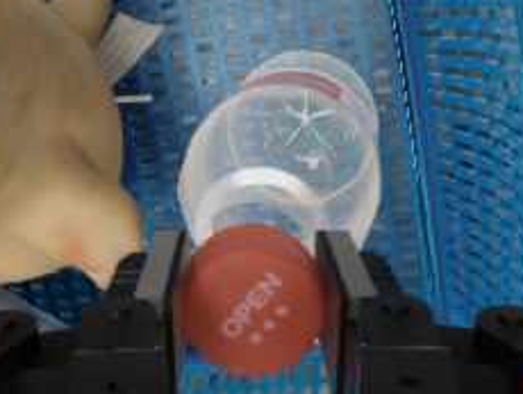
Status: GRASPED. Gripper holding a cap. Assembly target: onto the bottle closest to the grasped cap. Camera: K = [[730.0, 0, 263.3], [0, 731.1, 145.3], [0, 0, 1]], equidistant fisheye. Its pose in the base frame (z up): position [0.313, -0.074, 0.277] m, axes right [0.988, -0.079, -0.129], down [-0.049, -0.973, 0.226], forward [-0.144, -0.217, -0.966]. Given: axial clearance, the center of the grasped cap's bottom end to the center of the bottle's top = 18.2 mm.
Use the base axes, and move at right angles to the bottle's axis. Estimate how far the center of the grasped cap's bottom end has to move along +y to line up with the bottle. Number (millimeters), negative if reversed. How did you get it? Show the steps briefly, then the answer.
Move right ≈ -2.2 mm, along [0.92, -0.40, 0.00]
Move farther from the camera ≈ -5.1 mm, along [-0.40, -0.92, 0.00]
y: -2.2 × -0.4 + -5.1 × -0.92 = 5.6 mm
=> +5.6

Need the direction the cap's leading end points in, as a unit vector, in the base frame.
[-0.16, -0.01, -0.99]

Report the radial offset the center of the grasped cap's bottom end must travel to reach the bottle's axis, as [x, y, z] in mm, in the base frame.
[0.0, 5.5, 0.0]

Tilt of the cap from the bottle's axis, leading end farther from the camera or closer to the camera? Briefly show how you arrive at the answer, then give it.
Leading end at (252, 287)
10 mm back along its center line: (253, 306)
If it were straight, that would be at (245, 307)
The difference has a component of 3.4 px closer to the camera
At about 4.4 px/mm, that's 3.4 / 4.4 = 0.8 mm
Its back end leans asin(0.8 / 10) = 5° that way, so its leading end points farther from the camera
=> Farther

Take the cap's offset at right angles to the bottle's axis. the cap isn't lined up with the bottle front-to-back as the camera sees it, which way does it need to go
forward, toward the camera

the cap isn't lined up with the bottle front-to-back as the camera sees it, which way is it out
back, away from the camera

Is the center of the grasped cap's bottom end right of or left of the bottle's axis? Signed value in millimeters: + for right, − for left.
+2.2

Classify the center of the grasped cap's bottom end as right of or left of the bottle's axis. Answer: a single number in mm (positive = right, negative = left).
+2.2

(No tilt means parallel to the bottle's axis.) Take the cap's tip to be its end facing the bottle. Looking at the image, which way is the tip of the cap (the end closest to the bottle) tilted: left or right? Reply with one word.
left

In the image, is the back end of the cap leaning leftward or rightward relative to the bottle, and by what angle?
Rightward, 8°

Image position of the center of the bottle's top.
(261, 234)

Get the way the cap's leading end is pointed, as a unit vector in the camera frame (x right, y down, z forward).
[-0.03, -0.20, 0.98]

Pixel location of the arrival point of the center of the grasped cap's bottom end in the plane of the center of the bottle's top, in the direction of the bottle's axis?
(263, 255)
